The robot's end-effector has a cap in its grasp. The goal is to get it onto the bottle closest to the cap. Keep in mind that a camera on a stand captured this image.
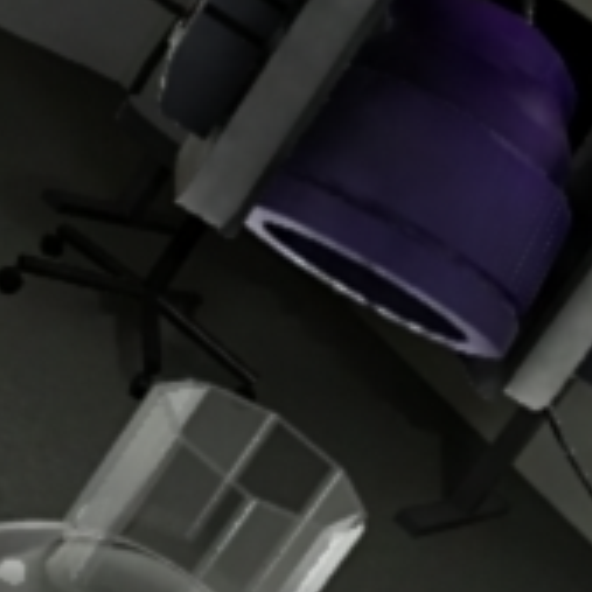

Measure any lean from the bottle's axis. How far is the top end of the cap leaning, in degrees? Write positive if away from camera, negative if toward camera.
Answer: +18°
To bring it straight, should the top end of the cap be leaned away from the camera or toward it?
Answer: Lean it 18 degrees toward the camera.
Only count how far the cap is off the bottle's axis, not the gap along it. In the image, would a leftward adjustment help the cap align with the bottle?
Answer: No
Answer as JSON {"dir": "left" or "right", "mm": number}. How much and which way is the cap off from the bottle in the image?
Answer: {"dir": "left", "mm": 2}
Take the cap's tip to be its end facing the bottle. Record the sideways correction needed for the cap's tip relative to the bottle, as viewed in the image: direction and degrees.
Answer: Left, 6°
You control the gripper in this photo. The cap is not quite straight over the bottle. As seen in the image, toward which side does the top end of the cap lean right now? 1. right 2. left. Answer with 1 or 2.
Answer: 2
